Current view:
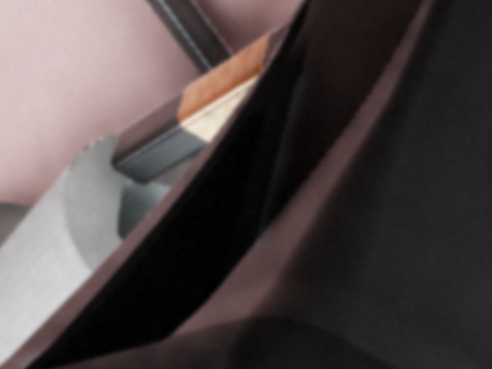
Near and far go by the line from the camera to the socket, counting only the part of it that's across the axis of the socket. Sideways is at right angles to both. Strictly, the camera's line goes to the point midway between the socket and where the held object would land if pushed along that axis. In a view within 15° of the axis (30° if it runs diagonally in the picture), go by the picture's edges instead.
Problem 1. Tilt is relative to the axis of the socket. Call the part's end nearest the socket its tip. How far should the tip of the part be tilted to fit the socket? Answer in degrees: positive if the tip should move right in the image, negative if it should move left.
+10°
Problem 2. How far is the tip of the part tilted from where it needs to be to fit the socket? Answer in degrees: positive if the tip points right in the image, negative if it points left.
-10°
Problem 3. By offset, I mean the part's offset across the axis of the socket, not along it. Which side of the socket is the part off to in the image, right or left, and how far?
Left, 8.3 mm
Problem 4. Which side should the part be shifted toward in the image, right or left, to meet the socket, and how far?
Right, 8.3 mm
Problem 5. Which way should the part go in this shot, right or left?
It should go right.
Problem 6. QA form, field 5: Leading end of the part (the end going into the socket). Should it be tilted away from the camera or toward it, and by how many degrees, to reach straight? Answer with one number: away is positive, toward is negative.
-2°
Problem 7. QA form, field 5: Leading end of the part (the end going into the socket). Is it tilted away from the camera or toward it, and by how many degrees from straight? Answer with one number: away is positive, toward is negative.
2°
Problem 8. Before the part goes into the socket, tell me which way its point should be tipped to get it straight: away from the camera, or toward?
Toward
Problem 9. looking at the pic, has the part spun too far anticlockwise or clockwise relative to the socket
clockwise
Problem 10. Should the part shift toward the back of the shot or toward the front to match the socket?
Toward the front
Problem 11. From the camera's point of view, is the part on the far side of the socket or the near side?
The far side
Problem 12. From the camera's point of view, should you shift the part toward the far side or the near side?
The near side
